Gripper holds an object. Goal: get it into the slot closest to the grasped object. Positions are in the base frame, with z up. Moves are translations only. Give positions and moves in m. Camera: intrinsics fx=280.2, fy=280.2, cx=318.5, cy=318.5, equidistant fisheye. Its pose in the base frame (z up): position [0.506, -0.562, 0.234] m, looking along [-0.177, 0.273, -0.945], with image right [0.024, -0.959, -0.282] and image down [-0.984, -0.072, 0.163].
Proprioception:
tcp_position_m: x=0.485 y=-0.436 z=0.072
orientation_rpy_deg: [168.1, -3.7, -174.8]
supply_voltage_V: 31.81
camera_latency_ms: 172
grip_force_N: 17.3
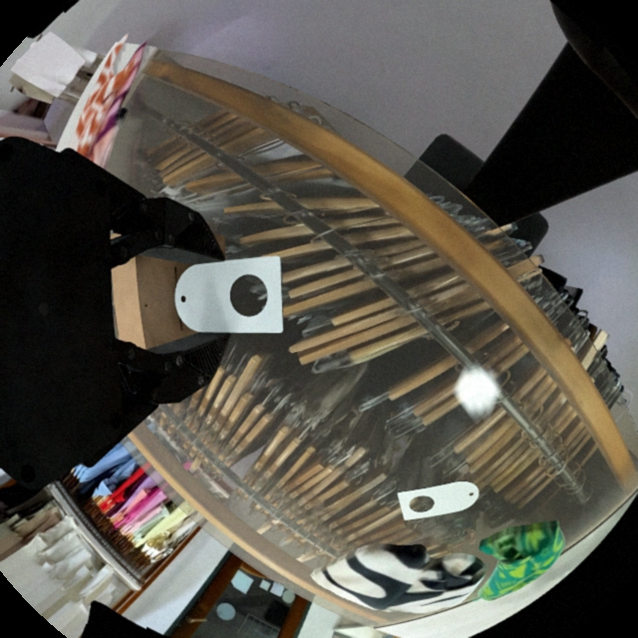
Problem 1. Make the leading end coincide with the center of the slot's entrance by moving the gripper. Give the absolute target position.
x=0.484 y=-0.435 z=0.067
